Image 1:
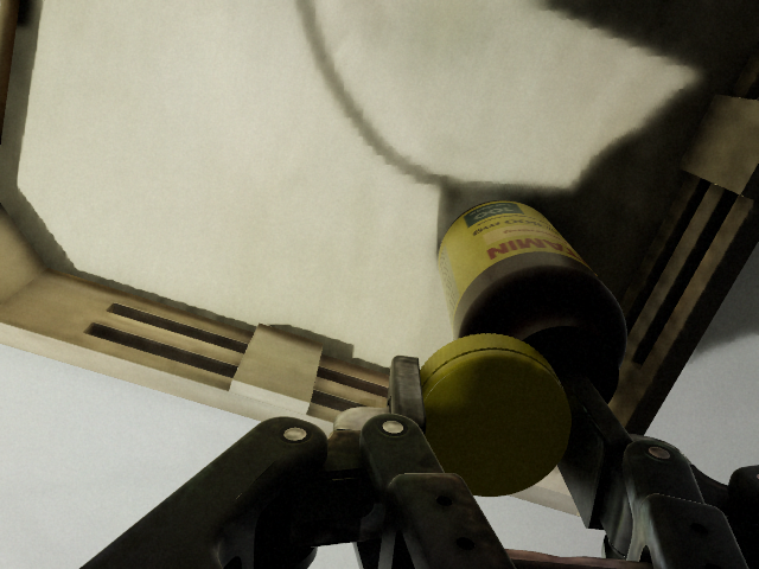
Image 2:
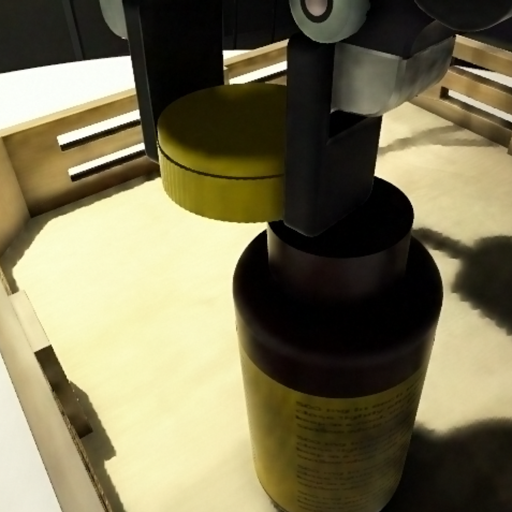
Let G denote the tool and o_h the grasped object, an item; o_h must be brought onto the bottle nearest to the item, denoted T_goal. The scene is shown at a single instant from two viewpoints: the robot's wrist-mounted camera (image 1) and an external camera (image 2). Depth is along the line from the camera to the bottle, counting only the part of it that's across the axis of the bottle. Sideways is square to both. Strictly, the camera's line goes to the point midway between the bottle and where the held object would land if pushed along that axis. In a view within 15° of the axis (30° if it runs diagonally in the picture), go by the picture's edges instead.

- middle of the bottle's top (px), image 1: [559, 379]
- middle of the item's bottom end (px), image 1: [484, 403]
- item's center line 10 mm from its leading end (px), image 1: [490, 421]
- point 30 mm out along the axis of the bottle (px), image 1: [591, 445]
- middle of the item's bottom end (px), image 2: [250, 174]
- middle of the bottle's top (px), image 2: [338, 209]
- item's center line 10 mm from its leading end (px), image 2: [249, 133]
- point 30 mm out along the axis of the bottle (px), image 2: [345, 78]
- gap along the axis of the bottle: 4.7 mm
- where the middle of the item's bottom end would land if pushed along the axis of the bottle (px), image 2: [251, 191]
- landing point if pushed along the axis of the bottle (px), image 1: [482, 394]

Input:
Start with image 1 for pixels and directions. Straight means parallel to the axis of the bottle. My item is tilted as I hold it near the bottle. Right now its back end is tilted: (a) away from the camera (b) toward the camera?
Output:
b

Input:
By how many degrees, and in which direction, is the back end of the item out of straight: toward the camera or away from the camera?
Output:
4°, toward the camera

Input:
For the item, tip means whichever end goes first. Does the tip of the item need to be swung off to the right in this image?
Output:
Yes.

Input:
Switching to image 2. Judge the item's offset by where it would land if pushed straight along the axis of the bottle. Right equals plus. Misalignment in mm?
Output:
-19.5 mm

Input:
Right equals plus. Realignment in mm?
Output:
19.5 mm
